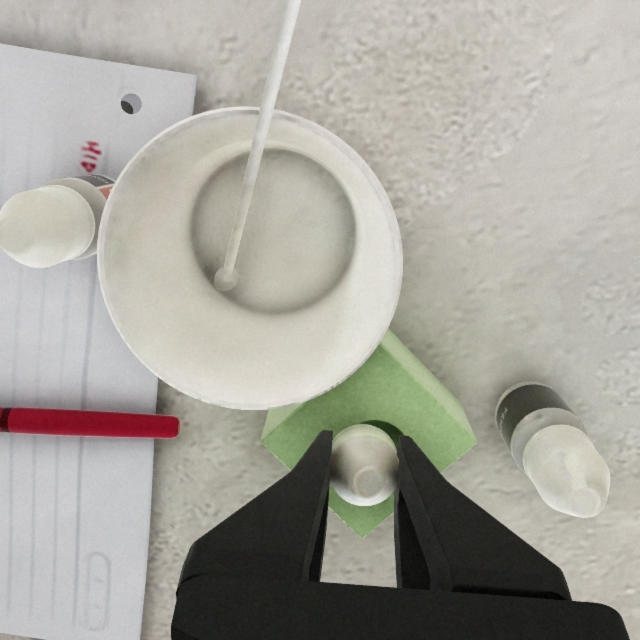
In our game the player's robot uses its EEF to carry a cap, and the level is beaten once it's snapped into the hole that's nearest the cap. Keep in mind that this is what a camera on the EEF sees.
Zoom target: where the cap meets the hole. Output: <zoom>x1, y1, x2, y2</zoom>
<zoom>280, 390, 460, 570</zoom>
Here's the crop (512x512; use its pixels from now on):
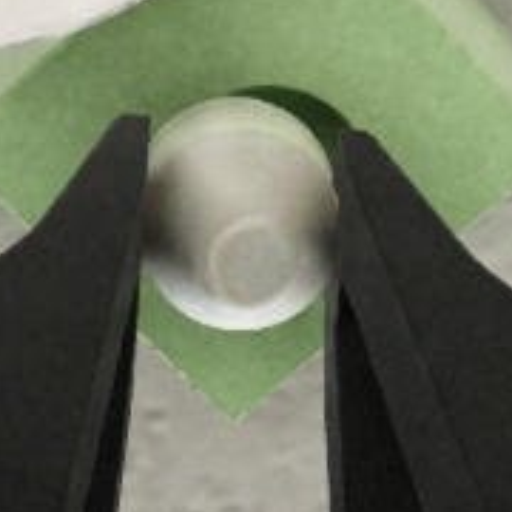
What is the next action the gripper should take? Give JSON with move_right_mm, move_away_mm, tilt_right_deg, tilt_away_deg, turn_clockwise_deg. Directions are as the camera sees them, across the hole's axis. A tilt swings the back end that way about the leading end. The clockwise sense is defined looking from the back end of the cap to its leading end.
{"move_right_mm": 3.3, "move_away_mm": 0.4, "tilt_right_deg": -1, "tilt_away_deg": 13, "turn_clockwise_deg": 0}
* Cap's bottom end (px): (234, 195)
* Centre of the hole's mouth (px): (267, 181)
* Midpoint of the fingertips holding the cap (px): (239, 174)
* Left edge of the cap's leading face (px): (135, 202)
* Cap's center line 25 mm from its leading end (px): (243, 257)
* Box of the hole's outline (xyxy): [165, 85, 369, 274]
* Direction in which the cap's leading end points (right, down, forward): [0.03, -0.02, 1.00]
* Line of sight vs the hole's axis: 25°
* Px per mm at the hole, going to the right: 10.1
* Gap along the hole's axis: 4 mm
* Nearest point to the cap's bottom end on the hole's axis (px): (268, 197)
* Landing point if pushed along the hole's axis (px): (233, 179)
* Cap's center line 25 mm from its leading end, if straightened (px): (241, 319)
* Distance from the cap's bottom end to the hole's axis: 3 mm
